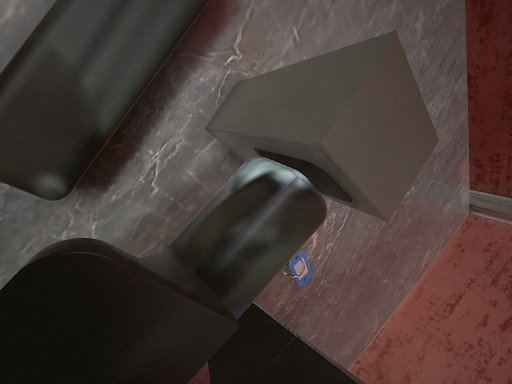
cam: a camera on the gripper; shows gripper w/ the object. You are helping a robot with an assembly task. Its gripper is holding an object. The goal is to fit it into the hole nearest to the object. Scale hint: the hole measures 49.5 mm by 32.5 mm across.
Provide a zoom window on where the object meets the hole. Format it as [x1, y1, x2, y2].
[140, 84, 440, 384]
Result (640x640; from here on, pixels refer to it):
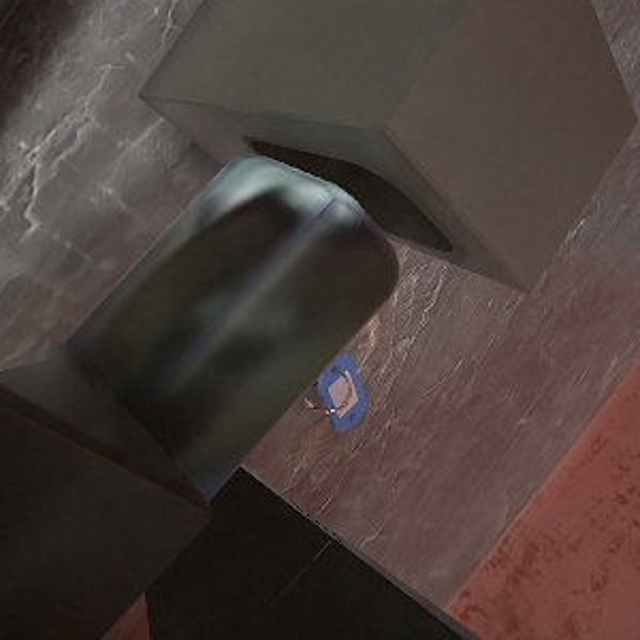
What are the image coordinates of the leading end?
(324, 196)
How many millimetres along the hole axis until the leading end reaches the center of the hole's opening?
4.6 mm
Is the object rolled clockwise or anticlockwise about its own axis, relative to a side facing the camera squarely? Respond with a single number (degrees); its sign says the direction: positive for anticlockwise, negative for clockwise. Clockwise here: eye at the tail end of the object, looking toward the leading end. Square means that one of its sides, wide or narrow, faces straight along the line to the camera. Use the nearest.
-32
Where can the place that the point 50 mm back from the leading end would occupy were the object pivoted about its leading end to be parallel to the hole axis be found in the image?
(185, 406)
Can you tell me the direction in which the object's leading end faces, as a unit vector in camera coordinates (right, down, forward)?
[0.67, -0.74, 0.03]
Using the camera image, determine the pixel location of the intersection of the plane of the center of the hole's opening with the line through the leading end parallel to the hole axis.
(337, 177)
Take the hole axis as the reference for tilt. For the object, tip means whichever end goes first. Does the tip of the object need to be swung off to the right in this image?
No.
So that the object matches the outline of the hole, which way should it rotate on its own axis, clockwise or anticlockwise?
clockwise
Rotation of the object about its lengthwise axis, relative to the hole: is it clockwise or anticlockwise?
anticlockwise
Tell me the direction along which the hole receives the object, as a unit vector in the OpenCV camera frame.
[0.56, -0.83, 0.05]
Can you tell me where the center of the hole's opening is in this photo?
(341, 192)
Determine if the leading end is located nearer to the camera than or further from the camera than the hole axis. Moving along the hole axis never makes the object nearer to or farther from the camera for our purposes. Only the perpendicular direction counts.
nearer
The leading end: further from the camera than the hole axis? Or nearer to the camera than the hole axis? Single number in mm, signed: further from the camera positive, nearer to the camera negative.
-9.1
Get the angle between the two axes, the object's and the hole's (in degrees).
9°
